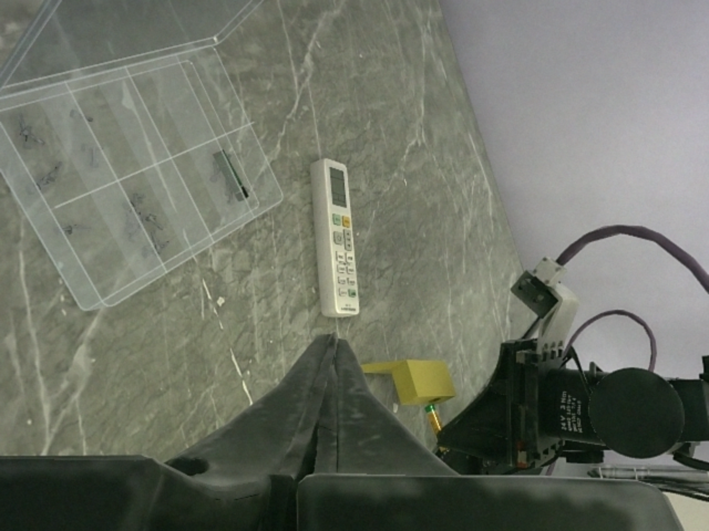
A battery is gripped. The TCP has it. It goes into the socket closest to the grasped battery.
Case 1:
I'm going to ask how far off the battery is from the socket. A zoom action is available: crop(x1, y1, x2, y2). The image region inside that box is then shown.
crop(380, 360, 500, 480)
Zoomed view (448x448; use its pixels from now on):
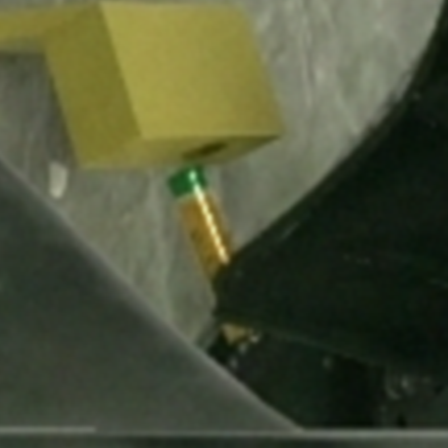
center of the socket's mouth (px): (203, 151)
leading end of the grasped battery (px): (181, 167)
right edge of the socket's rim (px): (228, 143)
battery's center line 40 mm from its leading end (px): (244, 323)
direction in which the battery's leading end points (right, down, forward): [-0.34, -0.88, 0.32]
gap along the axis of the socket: 2.4 mm
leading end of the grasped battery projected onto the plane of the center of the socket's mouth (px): (179, 158)
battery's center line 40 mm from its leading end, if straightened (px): (231, 325)
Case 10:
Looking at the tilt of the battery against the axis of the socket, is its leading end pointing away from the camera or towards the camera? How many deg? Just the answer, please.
towards, 7°
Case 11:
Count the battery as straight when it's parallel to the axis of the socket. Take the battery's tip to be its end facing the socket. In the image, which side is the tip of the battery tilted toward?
Left
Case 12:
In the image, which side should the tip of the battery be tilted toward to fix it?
Right
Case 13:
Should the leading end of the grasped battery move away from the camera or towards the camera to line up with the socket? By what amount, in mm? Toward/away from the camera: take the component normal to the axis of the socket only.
Unclear from this view: probably between 15.0 mm towards and 5.0 mm away. I'd look again from closer, or from another side.
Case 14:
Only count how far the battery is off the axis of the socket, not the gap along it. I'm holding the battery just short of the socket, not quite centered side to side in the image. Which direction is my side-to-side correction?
Rightward.
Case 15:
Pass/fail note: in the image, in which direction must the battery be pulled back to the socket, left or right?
Right
